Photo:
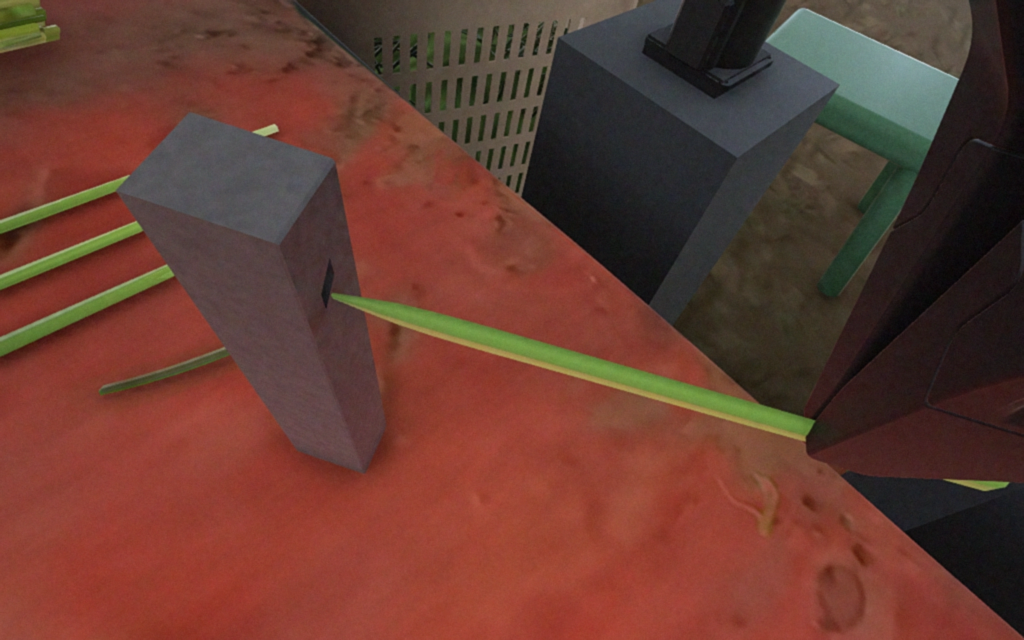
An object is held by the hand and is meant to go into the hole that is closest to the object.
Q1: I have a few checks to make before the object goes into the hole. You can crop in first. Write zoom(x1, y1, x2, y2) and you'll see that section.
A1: zoom(300, 190, 500, 390)
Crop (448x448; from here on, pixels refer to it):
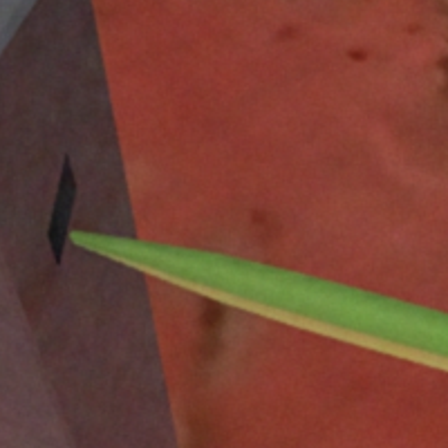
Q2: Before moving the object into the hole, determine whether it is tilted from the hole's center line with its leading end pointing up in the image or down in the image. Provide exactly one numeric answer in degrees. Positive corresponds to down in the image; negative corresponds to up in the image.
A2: 3
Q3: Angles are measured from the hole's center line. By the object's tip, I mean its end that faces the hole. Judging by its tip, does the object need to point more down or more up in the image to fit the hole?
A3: up
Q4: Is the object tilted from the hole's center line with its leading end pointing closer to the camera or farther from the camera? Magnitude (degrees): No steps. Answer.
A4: farther, 4°
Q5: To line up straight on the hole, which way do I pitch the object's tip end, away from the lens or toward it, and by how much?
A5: Toward the lens, 4°
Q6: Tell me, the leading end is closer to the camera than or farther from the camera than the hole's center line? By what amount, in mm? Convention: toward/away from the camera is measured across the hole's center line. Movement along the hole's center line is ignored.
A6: farther, 1.8 mm
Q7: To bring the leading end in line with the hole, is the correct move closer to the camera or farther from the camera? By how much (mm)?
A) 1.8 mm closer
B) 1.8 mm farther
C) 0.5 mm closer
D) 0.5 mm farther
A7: A
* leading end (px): [69, 235]
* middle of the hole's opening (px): [62, 211]
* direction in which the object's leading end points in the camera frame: [-0.96, -0.27, 0.10]
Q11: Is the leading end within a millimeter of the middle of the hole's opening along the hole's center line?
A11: yes
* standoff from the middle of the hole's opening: 0.4 mm
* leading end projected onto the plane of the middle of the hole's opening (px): [63, 233]
